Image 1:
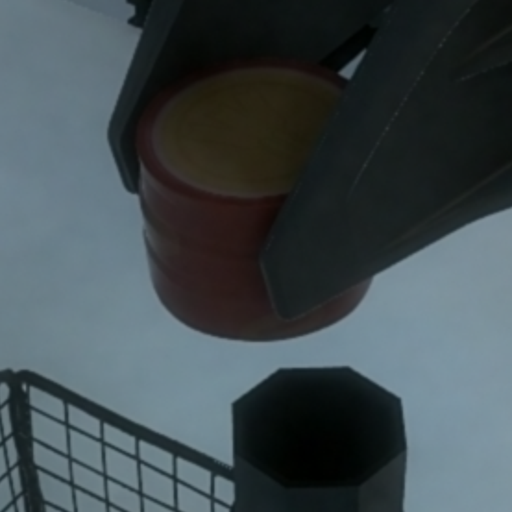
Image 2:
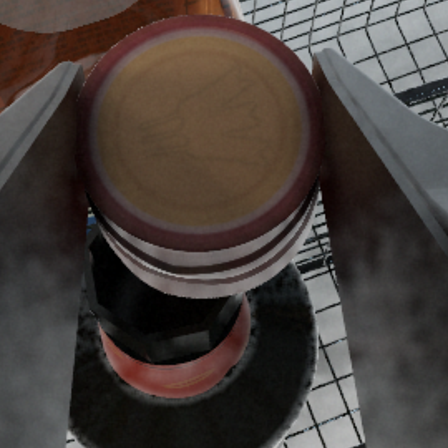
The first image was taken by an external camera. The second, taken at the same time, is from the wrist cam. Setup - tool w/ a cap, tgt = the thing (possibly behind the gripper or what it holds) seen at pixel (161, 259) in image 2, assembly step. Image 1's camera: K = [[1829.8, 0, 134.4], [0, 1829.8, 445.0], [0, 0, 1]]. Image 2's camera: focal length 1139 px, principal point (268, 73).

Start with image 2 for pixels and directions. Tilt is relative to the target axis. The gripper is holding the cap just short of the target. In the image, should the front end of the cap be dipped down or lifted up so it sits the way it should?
up
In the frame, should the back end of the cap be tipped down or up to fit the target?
down
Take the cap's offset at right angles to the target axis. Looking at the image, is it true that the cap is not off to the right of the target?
No
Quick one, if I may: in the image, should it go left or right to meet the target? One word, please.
left
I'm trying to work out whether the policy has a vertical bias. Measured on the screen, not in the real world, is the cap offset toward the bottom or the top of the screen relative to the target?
Top
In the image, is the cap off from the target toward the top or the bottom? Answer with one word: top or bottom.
top
